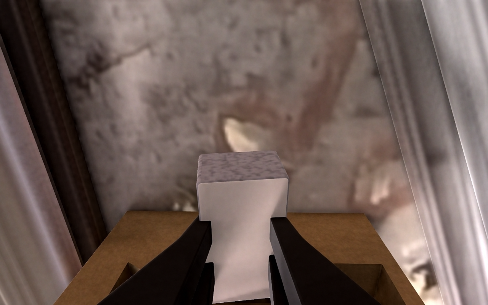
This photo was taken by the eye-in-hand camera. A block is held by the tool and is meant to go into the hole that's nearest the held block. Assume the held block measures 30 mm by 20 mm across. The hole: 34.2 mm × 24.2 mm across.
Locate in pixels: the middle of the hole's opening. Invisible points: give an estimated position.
x=241, y=280

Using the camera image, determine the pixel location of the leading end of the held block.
x=242, y=280

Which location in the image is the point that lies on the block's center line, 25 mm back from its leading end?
x=241, y=236

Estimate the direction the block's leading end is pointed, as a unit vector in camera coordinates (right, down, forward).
[0.00, 0.90, 0.44]

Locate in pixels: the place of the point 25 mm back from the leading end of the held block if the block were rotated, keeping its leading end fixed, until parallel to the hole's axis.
x=241, y=232

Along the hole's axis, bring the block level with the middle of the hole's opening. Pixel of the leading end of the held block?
x=242, y=289

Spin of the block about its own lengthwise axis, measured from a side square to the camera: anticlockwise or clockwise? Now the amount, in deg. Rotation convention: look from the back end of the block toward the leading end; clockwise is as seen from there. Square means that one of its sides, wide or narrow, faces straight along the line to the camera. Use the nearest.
Anticlockwise, 5°

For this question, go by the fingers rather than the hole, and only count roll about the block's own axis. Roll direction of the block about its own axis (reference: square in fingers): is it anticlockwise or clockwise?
Anticlockwise

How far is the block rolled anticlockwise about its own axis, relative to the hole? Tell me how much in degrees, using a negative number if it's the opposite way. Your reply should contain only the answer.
8

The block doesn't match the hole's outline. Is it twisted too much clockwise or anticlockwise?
anticlockwise

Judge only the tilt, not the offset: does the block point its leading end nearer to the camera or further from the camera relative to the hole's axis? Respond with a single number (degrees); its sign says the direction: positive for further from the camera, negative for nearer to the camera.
6

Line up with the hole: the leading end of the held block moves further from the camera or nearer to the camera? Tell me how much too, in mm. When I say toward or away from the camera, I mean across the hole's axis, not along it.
Further, 5.4 mm

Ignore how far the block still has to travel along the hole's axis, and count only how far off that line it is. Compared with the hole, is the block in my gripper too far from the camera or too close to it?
It's too close to the camera.
